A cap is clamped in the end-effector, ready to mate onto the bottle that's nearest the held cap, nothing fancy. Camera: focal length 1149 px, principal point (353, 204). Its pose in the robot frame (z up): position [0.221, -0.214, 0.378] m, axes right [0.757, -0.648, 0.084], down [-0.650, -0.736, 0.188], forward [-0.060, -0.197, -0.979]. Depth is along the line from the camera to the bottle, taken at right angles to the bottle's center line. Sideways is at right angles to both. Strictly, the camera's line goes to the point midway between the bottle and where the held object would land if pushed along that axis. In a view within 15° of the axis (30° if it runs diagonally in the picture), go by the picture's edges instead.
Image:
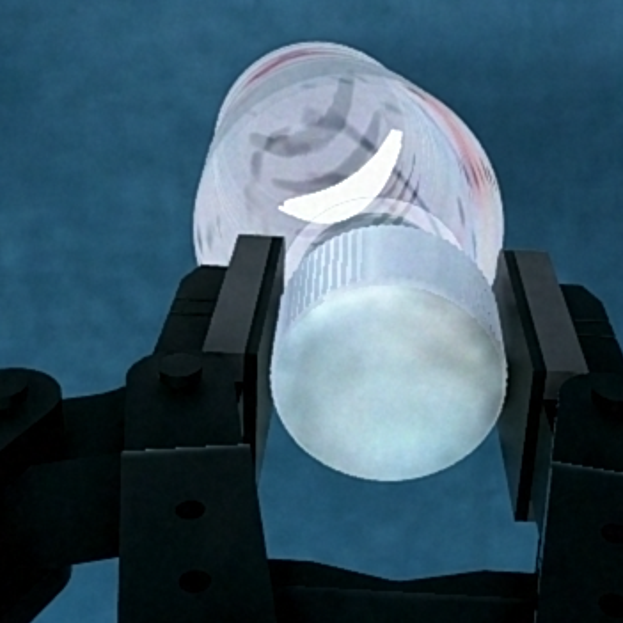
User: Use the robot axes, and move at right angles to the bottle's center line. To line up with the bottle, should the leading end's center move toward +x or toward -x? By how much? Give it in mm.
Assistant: 0 mm
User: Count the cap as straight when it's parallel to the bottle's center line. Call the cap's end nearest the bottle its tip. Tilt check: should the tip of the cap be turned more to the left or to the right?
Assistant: left
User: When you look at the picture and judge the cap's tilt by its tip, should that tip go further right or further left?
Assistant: The tip should go further left.
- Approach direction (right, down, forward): [-0.08, -0.19, 0.98]
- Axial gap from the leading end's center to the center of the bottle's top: 15 mm
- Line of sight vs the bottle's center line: 16°
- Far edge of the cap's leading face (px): (425, 410)
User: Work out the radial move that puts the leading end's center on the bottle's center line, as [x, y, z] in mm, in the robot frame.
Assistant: [-0.2, 0.4, 0.0]
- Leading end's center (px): (387, 323)
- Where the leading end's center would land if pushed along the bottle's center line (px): (377, 296)
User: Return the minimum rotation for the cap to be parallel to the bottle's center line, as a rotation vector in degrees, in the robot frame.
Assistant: [-6, 13, 0]
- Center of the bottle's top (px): (375, 295)
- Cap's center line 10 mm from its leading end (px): (388, 358)
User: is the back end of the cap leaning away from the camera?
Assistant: yes
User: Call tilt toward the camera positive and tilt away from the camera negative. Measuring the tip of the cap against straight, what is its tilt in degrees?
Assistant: +10°
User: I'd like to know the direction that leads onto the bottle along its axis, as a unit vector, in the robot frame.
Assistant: [0.00, 0.00, -1.00]
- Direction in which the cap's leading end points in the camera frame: [0.02, -0.40, 0.92]
